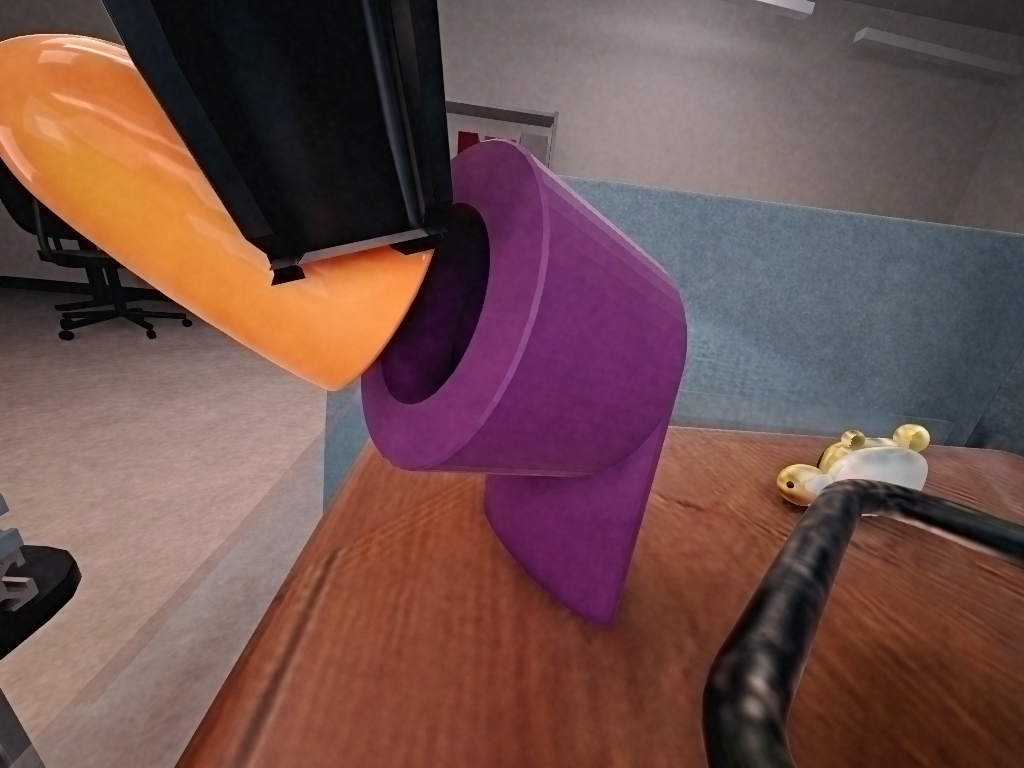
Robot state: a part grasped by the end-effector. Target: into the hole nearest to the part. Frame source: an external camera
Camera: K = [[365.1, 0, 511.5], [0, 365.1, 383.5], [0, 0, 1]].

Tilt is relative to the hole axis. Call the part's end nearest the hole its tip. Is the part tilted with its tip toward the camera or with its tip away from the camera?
It's tilted 4° with its tip toward the camera.

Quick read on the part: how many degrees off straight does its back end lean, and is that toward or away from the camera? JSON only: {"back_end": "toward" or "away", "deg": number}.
{"back_end": "away", "deg": 4}

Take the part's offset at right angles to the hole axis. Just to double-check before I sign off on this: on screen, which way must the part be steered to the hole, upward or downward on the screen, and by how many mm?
Upward, 1.6 mm

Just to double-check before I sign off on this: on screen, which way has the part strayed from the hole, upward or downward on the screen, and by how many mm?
Downward, 1.6 mm

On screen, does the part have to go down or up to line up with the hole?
Up

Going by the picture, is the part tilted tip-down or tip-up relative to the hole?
tip-down

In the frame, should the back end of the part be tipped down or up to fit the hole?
down

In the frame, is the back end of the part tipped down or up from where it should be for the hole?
up

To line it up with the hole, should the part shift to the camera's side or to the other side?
the camera's side

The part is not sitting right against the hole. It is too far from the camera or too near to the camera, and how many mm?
Too far from the camera, by 2.0 mm.

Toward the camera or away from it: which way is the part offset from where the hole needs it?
Away
